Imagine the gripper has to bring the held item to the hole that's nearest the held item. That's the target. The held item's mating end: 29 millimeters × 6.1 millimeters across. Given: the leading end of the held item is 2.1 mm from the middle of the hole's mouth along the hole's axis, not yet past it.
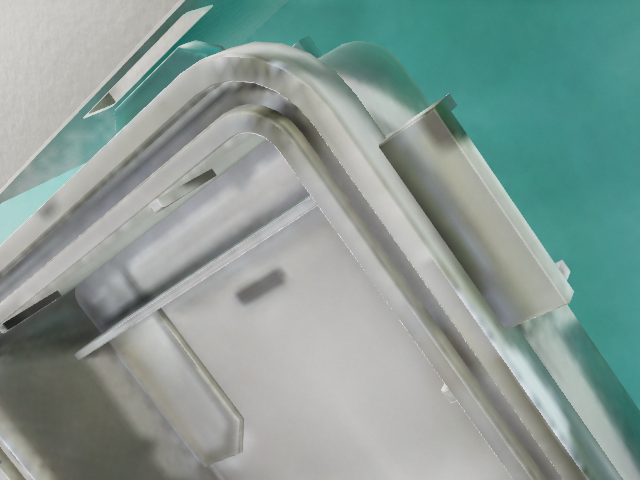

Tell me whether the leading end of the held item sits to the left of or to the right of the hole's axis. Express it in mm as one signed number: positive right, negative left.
0.1
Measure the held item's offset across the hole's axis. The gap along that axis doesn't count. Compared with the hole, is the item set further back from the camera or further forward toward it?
Further back
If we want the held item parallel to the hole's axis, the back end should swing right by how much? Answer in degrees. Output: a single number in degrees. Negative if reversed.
0
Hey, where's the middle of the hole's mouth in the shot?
(144, 64)
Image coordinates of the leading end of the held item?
(153, 76)
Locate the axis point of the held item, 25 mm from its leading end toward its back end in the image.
(235, 188)
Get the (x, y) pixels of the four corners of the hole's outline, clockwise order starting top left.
(181, 17), (208, 9), (114, 103), (86, 115)
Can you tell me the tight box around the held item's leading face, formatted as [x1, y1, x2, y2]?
[108, 34, 202, 114]
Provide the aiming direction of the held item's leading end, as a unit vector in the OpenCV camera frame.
[-0.58, -0.81, -0.10]
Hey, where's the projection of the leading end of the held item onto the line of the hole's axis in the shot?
(151, 74)
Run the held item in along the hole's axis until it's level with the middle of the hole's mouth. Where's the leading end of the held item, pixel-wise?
(146, 66)
